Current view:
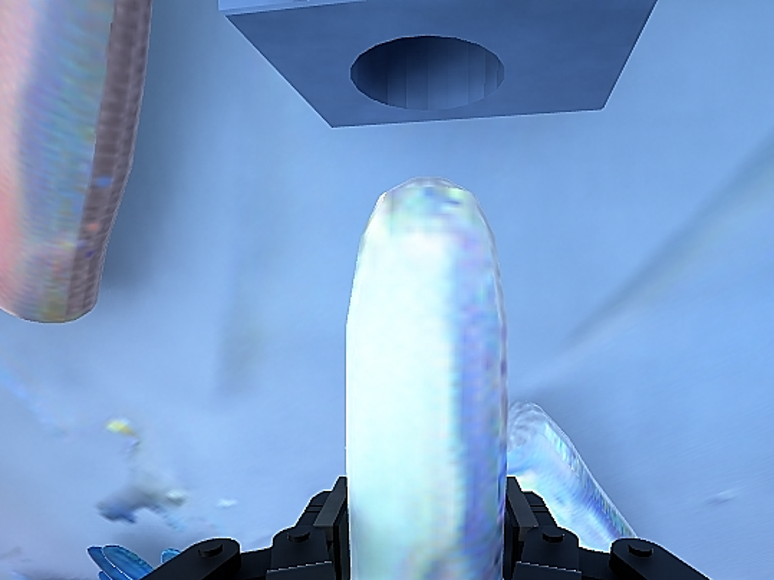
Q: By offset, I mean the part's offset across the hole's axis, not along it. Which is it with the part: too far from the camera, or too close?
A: Too close to the camera, 6 mm.

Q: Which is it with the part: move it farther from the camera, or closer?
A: Move it farther from the camera, 6 mm.

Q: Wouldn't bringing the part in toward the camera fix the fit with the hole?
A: No
